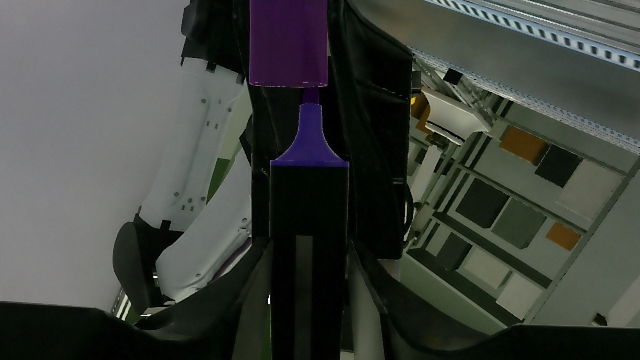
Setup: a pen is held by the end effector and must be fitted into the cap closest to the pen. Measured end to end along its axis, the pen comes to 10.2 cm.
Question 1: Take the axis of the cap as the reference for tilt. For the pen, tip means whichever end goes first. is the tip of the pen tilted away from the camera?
yes

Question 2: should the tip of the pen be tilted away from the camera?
no

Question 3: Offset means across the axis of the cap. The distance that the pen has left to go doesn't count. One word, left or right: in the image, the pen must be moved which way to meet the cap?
left

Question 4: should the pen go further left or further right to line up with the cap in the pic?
further left
